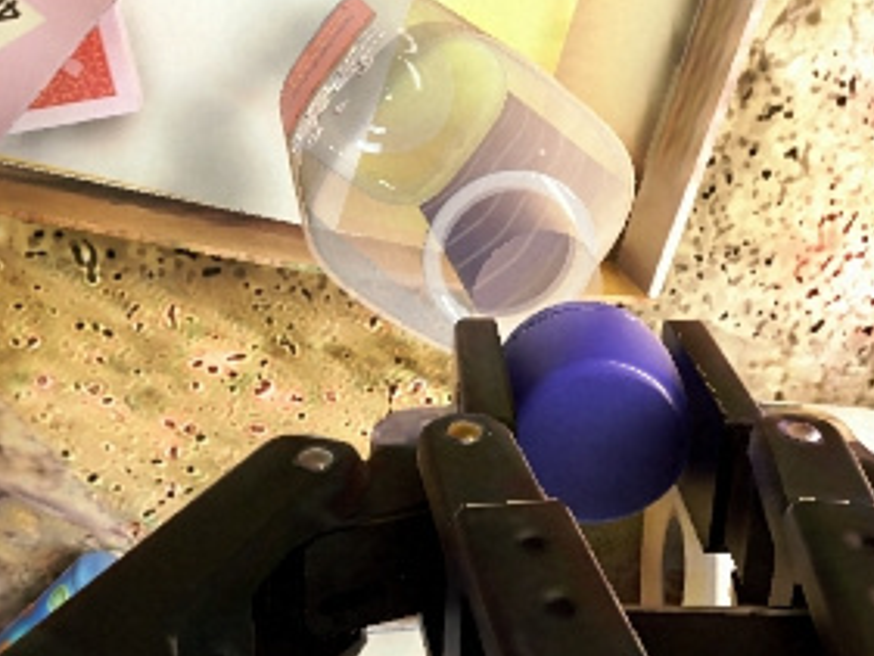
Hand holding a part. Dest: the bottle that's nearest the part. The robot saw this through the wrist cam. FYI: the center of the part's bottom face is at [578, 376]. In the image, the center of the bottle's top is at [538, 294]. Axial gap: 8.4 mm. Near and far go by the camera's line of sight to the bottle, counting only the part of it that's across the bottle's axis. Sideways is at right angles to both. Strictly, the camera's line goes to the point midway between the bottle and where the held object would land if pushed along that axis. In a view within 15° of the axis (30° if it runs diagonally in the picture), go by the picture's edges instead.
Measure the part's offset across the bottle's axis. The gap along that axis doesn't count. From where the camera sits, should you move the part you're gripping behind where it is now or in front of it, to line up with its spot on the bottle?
In front
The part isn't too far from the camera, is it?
Yes, it is.
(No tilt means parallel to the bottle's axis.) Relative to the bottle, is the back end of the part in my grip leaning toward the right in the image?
No
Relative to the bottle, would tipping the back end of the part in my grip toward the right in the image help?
Yes
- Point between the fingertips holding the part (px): [575, 369]
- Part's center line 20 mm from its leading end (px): [597, 442]
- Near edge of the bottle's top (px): [503, 244]
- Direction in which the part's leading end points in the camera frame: [-0.04, -0.38, 0.93]
